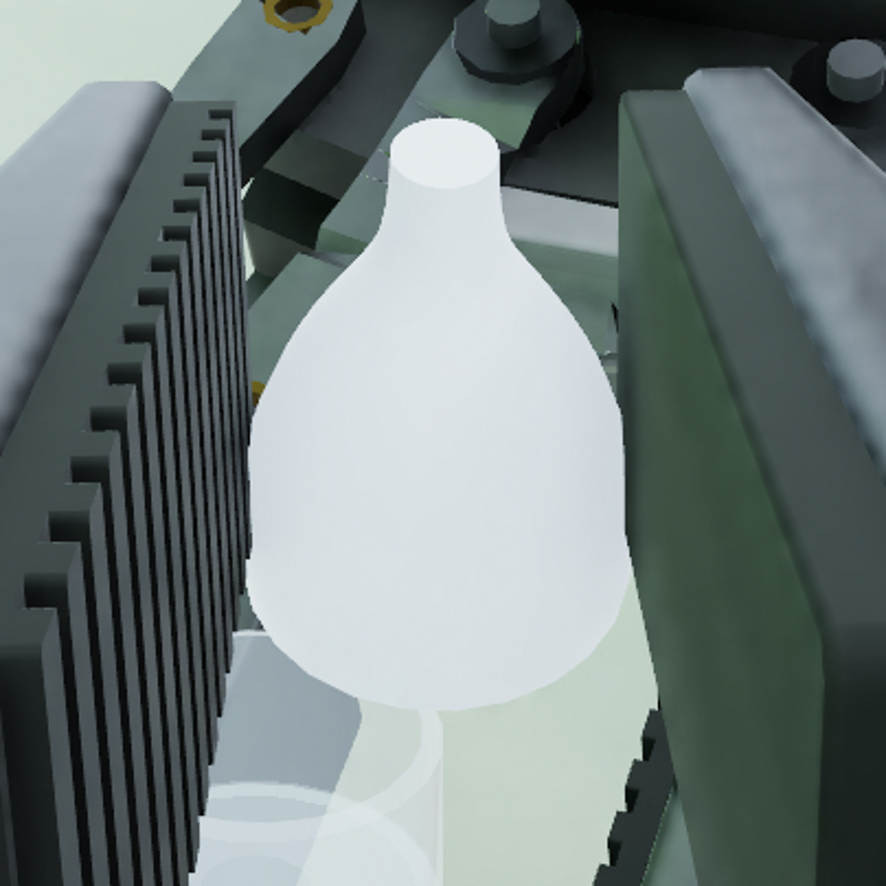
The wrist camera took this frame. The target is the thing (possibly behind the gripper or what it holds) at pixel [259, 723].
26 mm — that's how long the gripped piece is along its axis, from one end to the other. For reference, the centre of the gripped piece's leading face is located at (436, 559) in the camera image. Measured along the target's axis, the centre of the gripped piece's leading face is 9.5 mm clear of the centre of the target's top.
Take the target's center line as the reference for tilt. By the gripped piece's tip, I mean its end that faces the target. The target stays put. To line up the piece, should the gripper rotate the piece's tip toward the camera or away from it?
Rotate the tip 18° toward the camera.
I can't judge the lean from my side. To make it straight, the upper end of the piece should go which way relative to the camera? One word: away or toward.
away
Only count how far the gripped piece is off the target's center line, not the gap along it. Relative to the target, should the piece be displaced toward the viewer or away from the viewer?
Toward the viewer
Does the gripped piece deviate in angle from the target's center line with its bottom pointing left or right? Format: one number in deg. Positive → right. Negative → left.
+2
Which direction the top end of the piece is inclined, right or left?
It is inclined to the left.
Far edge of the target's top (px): (267, 625)
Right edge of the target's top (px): (444, 729)
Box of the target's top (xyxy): [71, 625, 443, 835]
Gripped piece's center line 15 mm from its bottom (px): (441, 342)
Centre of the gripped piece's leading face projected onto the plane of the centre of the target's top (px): (427, 714)
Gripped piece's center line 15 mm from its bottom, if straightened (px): (451, 285)
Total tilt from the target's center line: 18°
